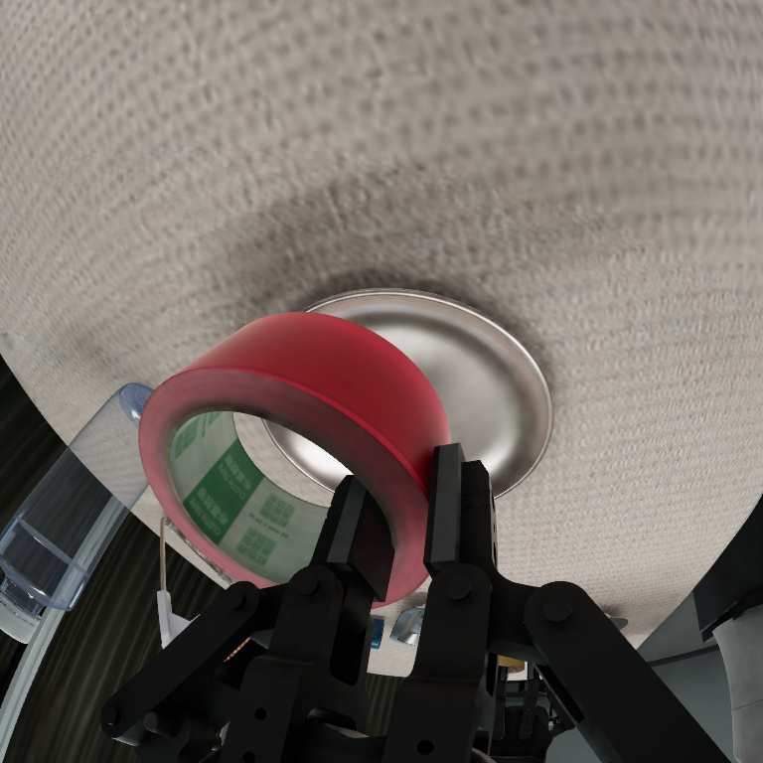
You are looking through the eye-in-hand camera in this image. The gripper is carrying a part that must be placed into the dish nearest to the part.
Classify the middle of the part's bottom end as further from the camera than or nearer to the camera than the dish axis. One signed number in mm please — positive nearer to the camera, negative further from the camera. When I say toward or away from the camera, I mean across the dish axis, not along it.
11
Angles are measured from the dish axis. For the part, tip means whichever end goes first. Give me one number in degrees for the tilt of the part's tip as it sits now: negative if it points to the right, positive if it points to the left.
-4°
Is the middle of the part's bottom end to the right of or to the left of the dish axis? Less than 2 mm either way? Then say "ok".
left
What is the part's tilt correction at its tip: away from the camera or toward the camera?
The tip needs 10° toward the camera.
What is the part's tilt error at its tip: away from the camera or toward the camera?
The tip is off by 10° away from the camera.
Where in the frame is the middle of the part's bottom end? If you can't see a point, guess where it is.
(316, 439)
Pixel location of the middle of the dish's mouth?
(397, 432)
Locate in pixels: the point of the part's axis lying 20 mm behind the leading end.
(296, 471)
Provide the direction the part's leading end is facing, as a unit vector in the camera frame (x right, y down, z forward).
[0.21, -0.45, 0.87]
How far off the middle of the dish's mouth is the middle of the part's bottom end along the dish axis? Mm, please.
27 mm
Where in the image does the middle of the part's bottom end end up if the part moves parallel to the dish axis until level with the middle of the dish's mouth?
(335, 394)
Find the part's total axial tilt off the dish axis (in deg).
11
